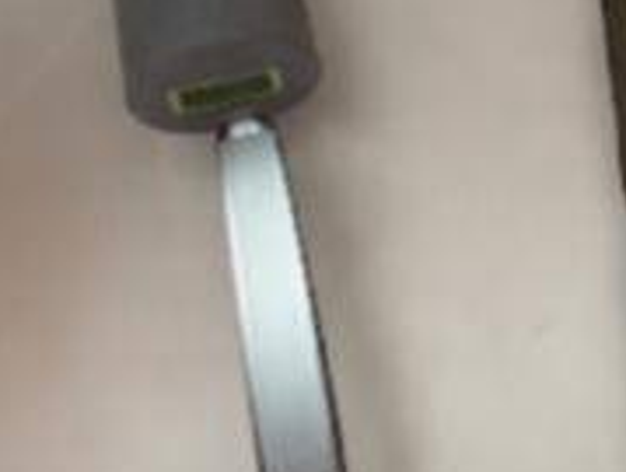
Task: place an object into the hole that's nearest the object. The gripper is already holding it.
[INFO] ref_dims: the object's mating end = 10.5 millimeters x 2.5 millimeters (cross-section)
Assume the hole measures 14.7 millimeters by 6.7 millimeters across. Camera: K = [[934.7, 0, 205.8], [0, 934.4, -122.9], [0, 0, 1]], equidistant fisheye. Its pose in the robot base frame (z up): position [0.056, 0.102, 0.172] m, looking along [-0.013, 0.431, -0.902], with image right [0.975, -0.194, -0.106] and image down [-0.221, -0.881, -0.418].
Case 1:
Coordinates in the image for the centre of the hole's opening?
[225, 92]

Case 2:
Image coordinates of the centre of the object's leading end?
[241, 109]

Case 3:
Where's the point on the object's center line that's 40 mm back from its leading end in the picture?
[290, 370]

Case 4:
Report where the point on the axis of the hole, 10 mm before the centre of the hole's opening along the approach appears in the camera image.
[237, 152]

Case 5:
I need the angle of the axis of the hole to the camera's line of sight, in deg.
64 degrees

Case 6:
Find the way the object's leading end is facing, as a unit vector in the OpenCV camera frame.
[-0.14, -0.76, 0.64]

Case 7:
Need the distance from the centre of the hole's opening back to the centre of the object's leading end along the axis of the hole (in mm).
3 mm

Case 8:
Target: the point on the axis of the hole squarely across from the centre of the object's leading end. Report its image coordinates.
[228, 107]

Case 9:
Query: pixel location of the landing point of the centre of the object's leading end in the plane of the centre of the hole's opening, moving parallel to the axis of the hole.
[238, 94]

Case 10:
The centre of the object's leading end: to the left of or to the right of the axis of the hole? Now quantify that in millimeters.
right, 2 mm

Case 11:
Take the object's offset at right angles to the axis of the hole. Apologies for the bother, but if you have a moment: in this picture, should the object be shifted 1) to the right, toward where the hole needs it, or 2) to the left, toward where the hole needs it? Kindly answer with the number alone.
2

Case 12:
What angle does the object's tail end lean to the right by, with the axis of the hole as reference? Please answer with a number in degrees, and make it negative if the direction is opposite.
-1

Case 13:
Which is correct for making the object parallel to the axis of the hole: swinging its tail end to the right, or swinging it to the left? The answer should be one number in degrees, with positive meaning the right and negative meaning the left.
1

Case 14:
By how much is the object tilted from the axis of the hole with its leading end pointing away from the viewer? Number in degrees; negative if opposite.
0

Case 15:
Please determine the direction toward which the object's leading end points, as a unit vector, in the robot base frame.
[0.02, 0.97, -0.24]

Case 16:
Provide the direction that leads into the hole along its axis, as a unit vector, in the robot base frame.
[0.00, 0.97, -0.24]

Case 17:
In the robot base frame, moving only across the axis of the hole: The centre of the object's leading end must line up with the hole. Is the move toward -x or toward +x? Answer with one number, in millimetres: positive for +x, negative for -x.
-2

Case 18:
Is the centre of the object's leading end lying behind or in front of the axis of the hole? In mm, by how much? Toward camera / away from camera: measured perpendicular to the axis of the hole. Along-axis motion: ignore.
behind, 2 mm

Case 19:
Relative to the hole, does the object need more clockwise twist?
Yes.

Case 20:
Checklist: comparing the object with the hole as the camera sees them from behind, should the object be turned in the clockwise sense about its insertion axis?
Yes

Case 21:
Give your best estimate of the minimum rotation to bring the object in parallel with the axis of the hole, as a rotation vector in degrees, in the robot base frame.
[0, 0, 1]
